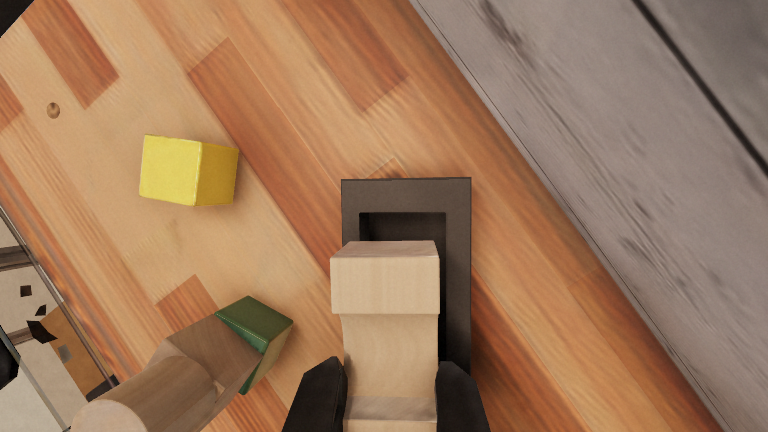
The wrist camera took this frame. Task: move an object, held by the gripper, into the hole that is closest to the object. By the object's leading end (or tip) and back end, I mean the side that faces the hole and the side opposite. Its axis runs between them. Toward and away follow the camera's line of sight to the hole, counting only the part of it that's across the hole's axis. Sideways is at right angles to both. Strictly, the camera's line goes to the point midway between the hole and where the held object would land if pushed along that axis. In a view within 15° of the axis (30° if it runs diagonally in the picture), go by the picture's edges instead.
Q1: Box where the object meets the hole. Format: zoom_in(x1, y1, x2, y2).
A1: zoom_in(260, 62, 630, 432)
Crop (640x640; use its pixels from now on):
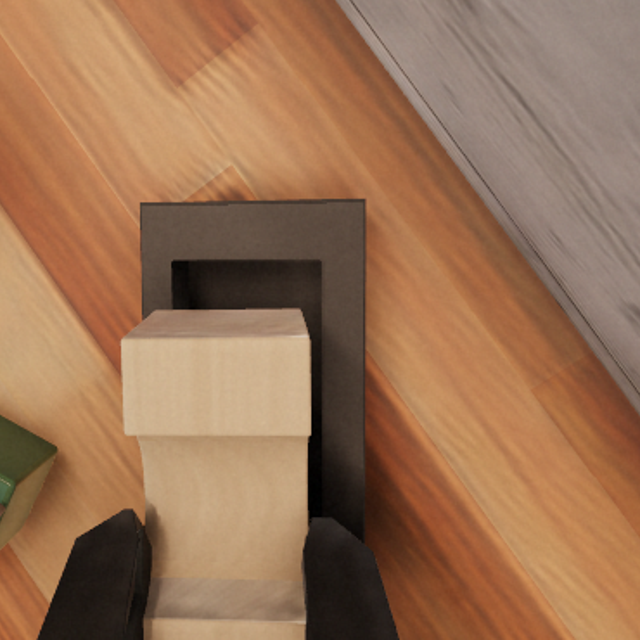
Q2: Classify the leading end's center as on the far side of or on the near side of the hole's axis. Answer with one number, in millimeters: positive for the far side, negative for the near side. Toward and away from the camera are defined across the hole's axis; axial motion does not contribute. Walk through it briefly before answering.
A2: Leading end at [230, 458], hole at [246, 405]
Gap along the axis ≈ 13.7 mm
Pushed straight in, it lands at [239, 436]
Its miss has a component of 30.7 px to the far side
Scale that way ≈ 4.4 px/mm
Offset = 30.7 / 4.4 = 7.0 mm
=> 7.0
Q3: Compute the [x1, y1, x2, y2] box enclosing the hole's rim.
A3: [171, 259, 322, 553]
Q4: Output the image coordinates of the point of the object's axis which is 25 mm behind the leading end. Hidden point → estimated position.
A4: [220, 516]
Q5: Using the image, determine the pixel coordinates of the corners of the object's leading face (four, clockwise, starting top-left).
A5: [154, 309], [301, 308], [305, 605], [163, 601]
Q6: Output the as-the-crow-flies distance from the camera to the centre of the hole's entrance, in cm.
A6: 14.7 cm
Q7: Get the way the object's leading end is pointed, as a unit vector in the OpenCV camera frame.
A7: [0.09, -0.08, 0.99]
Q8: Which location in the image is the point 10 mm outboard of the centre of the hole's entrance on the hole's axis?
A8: [240, 419]
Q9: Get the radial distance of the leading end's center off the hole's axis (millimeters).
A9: 7.1 mm
